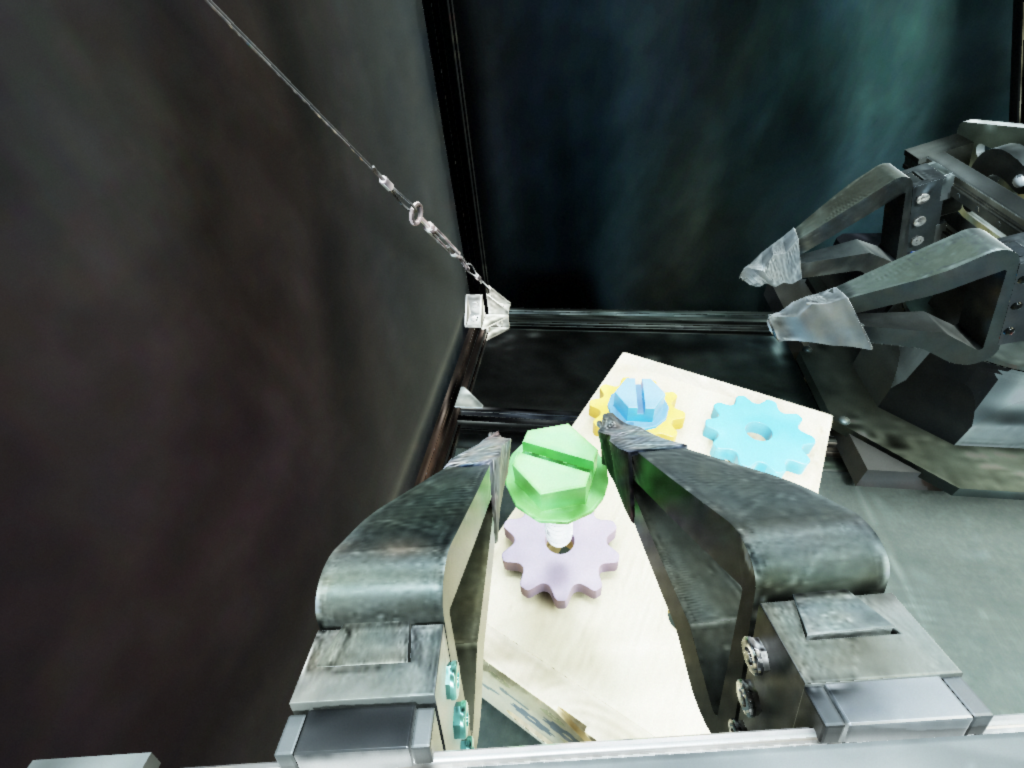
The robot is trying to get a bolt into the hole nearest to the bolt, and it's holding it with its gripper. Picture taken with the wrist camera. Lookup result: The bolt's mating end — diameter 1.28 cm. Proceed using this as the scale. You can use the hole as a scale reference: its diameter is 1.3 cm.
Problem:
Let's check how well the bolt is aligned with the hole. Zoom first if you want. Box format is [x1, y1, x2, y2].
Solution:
[450, 440, 660, 650]
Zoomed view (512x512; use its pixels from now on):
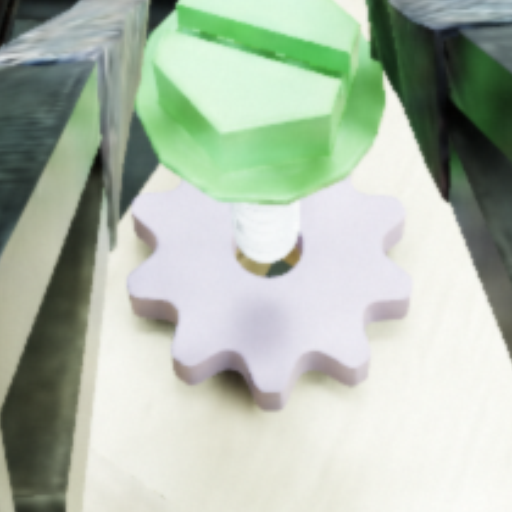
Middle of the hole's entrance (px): (267, 243)
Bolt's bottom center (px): (265, 231)
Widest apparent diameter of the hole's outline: 71 px
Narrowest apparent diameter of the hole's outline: 65 px
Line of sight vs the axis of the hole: 28 deg
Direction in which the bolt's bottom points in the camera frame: [0.10, 0.65, 0.75]
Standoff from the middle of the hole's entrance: 20.9 mm
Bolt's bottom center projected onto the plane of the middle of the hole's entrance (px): (267, 289)
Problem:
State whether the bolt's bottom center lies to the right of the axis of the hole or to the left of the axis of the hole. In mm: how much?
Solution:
Left, 0.2 mm
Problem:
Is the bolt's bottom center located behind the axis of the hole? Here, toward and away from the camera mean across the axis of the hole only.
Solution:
No
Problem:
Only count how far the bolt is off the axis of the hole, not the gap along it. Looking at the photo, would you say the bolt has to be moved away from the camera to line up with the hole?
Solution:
Yes
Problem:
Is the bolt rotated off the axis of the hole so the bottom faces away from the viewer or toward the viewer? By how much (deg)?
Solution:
Away, 6 deg
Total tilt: 6 deg
